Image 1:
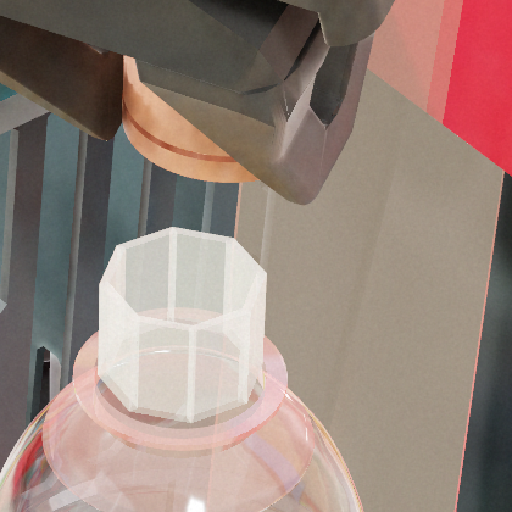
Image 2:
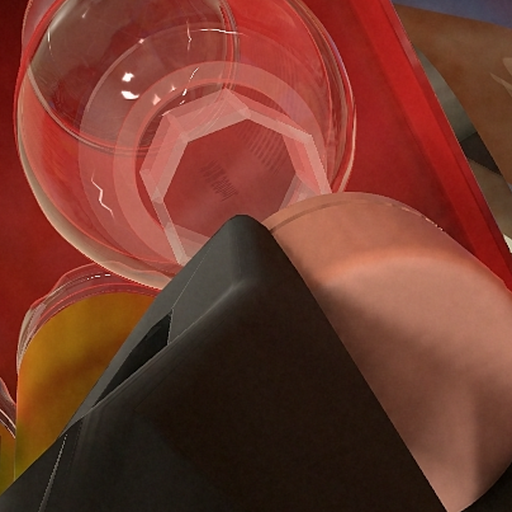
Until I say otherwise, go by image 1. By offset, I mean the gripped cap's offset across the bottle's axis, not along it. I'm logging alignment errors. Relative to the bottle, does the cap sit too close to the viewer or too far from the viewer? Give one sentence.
It sits too close to the viewer.
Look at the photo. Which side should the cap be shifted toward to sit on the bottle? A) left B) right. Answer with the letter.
A
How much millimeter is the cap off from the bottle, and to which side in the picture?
6 mm to the right
